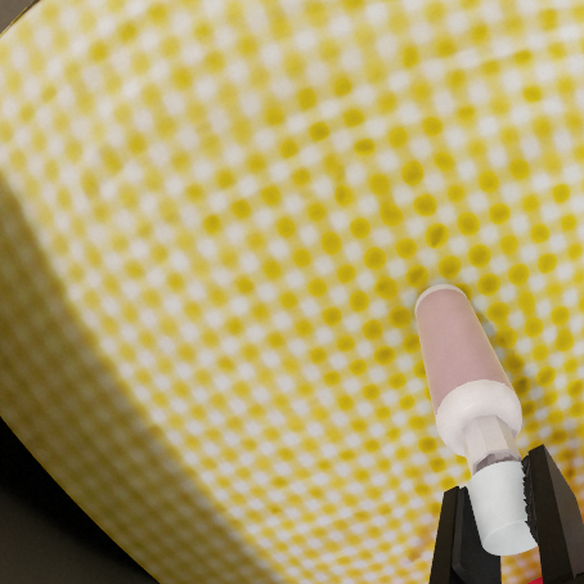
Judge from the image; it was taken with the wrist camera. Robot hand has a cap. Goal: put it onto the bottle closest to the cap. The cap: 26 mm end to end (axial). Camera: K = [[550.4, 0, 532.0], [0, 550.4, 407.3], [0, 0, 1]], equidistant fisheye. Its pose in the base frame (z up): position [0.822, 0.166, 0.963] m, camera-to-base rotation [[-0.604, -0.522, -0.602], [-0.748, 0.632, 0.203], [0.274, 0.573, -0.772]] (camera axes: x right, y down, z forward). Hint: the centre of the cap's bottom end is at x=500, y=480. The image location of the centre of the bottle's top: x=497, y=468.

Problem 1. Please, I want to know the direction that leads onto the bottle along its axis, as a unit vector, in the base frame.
[0.00, 0.00, -1.00]
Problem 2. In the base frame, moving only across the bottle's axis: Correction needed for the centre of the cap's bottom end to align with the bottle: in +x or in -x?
+x
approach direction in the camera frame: [-0.27, -0.57, 0.77]
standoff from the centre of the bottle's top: 4.2 mm
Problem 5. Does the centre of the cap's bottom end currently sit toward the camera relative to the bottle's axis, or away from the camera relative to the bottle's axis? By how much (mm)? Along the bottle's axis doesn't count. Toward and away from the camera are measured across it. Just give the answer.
away, 2.5 mm
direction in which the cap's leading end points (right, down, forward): [-0.27, -0.74, 0.62]
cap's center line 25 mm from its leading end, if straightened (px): x=517, y=528
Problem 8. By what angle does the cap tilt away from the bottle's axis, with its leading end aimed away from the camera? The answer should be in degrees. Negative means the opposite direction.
-13
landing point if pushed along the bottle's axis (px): x=497, y=473
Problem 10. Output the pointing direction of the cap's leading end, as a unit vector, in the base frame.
[0.17, -0.14, -0.97]
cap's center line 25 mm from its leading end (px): x=517, y=537
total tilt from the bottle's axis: 13°
